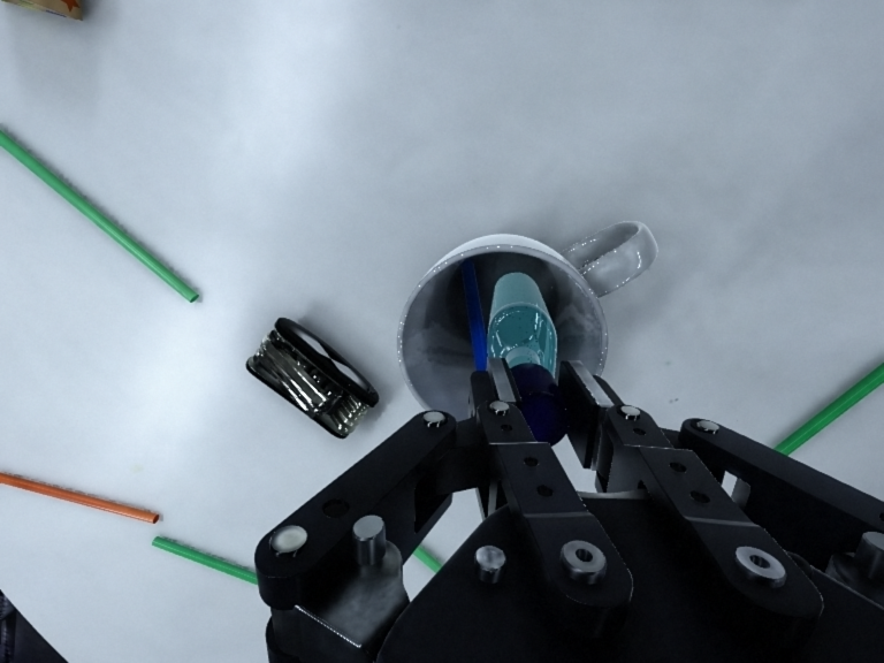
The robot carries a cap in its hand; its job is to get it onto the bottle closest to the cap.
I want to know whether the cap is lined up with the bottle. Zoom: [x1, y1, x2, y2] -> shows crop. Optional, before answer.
[450, 310, 570, 430]
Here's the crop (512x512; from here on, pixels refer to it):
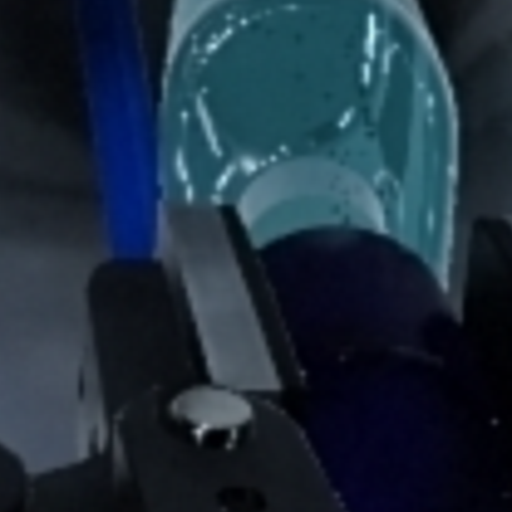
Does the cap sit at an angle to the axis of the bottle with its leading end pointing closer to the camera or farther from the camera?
Closer
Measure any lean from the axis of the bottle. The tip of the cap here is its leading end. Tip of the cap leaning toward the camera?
Yes
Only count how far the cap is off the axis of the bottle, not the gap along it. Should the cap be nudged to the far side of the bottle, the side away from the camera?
No
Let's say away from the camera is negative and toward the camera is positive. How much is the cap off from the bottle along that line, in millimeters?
-3 mm
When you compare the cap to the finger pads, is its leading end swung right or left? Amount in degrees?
Right, 3°
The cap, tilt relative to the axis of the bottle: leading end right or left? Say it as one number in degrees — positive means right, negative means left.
-4
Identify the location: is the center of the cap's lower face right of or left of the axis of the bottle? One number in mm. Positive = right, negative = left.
+1
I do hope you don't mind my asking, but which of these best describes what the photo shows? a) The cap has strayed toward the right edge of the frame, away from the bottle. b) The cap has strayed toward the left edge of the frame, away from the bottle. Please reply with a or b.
a
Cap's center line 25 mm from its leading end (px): (367, 471)
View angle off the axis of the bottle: 22°
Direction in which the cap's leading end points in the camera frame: [0.06, -0.34, 0.94]
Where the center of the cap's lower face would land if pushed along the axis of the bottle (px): (321, 251)
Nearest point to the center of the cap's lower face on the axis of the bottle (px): (316, 306)
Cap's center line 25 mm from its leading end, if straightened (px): (343, 464)
